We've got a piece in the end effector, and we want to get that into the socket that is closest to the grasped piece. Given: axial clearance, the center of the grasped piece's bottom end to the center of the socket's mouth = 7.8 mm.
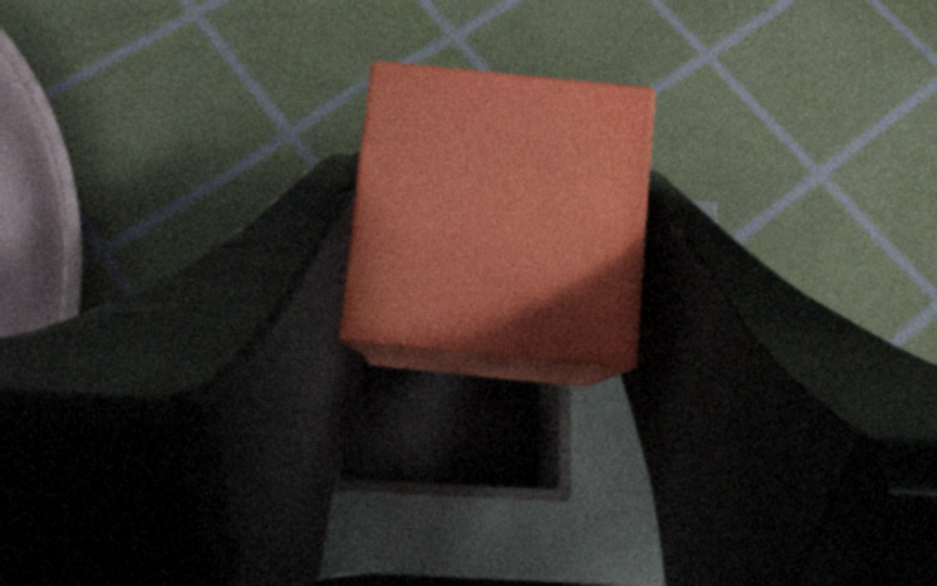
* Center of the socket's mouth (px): (450, 372)
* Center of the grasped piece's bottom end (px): (490, 268)
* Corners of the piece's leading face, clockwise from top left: (393, 153), (607, 174), (591, 388), (367, 365)
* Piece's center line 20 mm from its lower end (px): (495, 238)
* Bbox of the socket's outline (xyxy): [329, 263, 559, 489]
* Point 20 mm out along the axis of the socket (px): (458, 340)
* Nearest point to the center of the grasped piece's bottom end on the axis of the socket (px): (453, 361)
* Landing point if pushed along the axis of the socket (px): (485, 284)
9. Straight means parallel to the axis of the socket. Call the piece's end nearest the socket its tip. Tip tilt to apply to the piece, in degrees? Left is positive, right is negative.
+2°
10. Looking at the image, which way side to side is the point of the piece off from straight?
Right
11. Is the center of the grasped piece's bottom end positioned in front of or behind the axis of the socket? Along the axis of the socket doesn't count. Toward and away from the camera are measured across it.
Behind
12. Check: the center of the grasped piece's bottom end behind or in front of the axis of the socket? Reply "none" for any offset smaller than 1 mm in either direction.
Behind
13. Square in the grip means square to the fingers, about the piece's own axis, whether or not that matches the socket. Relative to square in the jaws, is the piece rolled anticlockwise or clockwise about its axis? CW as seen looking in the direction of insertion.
Clockwise
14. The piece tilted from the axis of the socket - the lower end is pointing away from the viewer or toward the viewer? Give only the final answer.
Away
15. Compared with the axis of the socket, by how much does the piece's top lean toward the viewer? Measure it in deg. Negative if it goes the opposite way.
10
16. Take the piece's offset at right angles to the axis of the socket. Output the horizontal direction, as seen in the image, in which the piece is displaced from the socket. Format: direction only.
right
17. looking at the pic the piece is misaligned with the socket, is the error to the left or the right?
to the right
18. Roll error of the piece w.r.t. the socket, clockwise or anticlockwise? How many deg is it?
3 degrees clockwise
